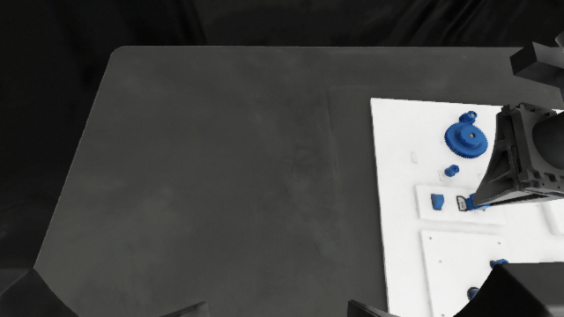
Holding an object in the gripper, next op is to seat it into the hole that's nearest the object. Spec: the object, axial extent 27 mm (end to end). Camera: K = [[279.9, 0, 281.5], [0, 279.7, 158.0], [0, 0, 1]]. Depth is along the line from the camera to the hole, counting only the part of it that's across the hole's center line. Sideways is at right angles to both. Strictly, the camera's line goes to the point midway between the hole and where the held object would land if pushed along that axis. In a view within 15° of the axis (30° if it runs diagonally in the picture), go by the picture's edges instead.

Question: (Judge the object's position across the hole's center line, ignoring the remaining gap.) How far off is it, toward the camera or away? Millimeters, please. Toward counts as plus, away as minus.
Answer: -4.9 mm
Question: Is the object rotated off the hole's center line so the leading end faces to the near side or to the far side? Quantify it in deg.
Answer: Hard to tell from this view: probably between 21.0° to the near side and 10.0° to the far side. I'd look again from closer, or from another side.
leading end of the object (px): (468, 205)
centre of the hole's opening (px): (462, 203)
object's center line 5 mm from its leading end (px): (471, 204)
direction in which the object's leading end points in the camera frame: [-0.24, 0.48, 0.85]
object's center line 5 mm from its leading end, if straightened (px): (470, 204)
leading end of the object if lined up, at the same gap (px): (463, 203)
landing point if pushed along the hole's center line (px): (467, 205)
